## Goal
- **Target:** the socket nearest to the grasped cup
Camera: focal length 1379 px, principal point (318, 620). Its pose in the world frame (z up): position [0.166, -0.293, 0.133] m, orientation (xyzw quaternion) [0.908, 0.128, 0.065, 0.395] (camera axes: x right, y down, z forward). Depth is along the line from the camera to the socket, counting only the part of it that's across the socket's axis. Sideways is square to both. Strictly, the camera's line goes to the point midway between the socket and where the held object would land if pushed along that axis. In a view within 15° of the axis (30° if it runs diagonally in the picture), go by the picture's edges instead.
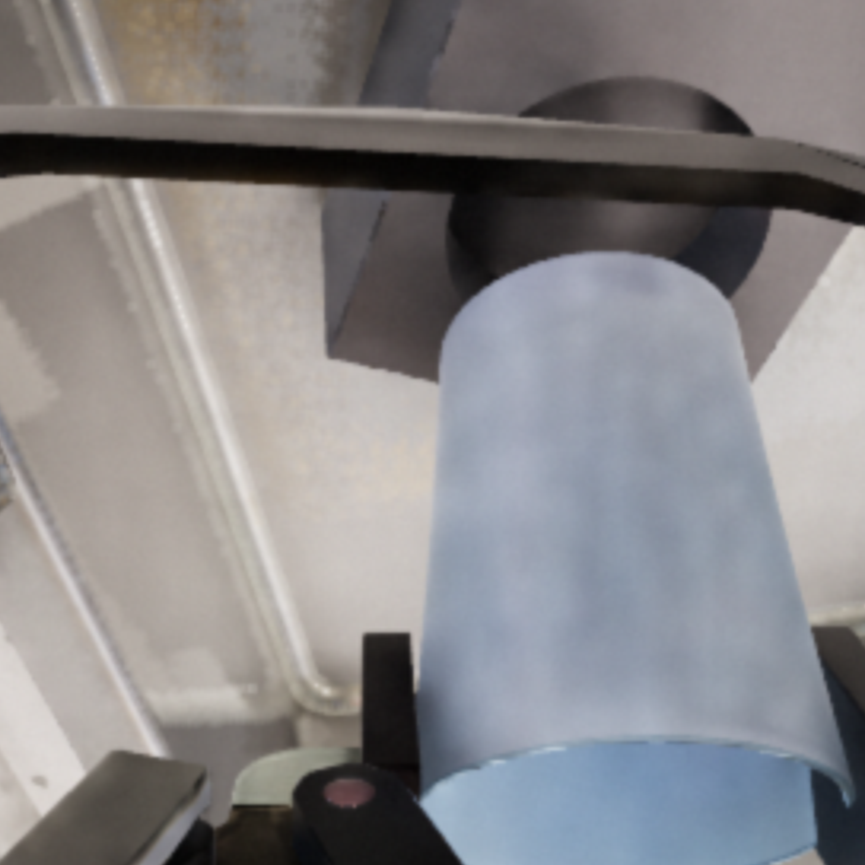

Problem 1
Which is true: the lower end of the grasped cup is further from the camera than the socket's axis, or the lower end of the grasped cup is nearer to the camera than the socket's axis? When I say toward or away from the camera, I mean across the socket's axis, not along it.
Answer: further
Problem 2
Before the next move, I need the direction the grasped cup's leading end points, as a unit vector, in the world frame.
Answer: [-0.03, 0.26, -0.96]
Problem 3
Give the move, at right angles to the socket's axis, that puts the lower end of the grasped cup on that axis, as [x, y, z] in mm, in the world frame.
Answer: [-0.2, 11.0, 0.0]
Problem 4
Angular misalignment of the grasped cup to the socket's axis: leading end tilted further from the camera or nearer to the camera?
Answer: nearer
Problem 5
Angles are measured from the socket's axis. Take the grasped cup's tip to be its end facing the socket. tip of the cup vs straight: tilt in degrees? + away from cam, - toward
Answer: -13°
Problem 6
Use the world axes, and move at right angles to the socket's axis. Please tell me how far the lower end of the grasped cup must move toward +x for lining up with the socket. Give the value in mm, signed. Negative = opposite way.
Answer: -0.2
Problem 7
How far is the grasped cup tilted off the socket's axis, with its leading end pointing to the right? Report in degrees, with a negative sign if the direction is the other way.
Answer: 8
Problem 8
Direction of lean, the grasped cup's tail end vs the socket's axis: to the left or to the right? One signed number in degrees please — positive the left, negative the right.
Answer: 8
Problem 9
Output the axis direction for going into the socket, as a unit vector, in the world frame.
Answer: [0.00, 0.00, -1.00]
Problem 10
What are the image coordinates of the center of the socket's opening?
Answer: (607, 231)
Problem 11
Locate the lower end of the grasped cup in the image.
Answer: (586, 348)
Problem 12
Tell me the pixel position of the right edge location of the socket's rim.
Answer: (772, 177)
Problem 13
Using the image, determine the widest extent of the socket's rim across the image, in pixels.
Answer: 337
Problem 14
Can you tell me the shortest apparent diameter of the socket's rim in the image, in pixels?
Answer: 273
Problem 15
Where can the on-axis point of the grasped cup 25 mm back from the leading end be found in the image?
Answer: (599, 507)
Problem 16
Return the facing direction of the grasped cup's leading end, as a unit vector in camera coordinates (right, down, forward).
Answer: [0.03, -0.88, 0.47]
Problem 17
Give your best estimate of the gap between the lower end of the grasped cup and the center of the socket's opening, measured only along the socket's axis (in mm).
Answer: 11.2
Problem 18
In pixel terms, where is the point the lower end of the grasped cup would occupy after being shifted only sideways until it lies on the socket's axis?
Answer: (621, 279)
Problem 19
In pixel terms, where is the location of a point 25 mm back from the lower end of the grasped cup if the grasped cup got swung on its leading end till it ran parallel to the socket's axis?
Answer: (617, 472)
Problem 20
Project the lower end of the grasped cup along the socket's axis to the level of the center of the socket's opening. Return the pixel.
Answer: (574, 299)
